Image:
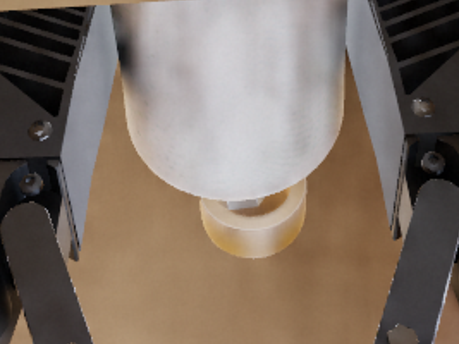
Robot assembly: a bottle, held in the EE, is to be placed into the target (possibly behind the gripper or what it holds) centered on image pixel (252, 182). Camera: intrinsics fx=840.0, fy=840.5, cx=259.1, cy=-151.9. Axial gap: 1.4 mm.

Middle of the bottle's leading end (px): (239, 179)
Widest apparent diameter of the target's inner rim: 78 px
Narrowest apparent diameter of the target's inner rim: 65 px
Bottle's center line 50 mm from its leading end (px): (231, 25)
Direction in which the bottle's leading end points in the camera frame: [0.02, 0.87, 0.50]
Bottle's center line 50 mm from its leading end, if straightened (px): (230, 24)
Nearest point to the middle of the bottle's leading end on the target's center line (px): (251, 178)
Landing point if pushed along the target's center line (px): (239, 182)
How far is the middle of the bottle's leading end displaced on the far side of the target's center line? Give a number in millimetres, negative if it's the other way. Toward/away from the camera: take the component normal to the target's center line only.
0.2
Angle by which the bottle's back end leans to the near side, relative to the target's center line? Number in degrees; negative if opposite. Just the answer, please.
0
